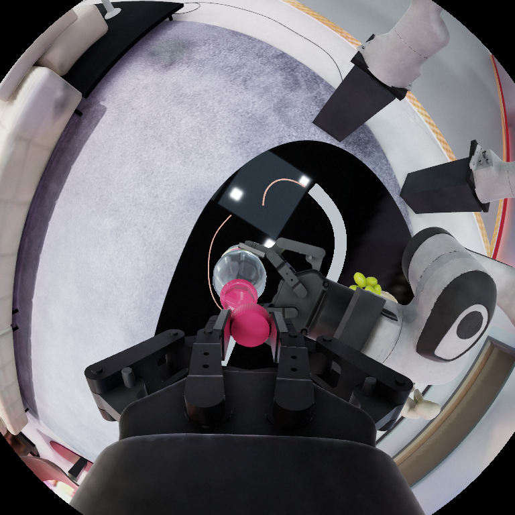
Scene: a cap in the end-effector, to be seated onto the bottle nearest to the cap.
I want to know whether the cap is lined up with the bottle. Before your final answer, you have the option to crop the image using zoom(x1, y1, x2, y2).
zoom(210, 260, 310, 360)
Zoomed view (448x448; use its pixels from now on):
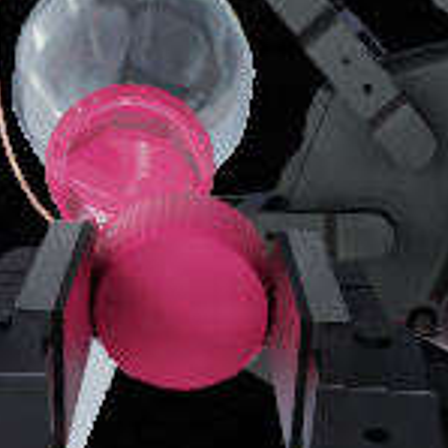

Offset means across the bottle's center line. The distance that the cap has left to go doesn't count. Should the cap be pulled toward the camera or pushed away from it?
pulled

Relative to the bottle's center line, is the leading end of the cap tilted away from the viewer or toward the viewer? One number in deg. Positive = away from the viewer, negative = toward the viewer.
1

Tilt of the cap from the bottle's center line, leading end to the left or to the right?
right

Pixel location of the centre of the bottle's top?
(129, 197)

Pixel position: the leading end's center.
(182, 275)

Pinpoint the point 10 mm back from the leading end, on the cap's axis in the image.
(181, 299)

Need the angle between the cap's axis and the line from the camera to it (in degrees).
23

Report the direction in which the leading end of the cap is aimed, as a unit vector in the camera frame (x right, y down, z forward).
[-0.01, -0.11, 0.99]

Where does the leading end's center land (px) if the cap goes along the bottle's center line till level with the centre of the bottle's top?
(181, 266)
